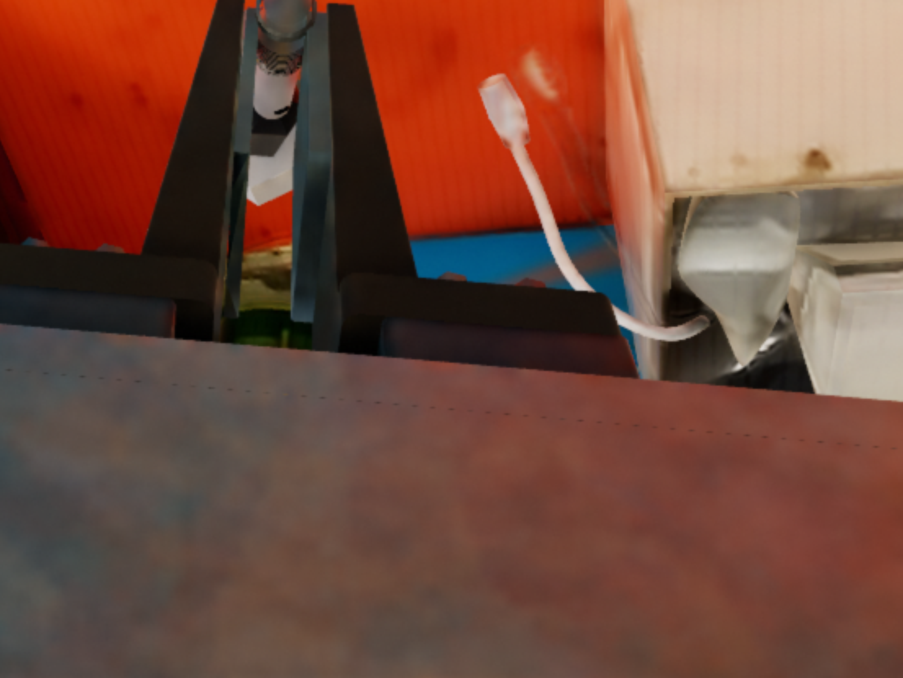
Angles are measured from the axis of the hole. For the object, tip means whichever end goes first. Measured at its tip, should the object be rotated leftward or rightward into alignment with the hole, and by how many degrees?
Rightward, 5°
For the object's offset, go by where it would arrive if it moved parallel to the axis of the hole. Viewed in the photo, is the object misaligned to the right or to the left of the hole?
Right
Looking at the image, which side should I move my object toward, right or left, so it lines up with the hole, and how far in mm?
Left, 3.7 mm
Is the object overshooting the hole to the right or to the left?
right
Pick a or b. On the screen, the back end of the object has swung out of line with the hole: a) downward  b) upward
a
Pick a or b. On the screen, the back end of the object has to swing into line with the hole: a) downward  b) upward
b
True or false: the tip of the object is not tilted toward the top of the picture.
False
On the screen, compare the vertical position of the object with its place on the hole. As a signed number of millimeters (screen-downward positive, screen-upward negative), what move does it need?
+2.5 mm
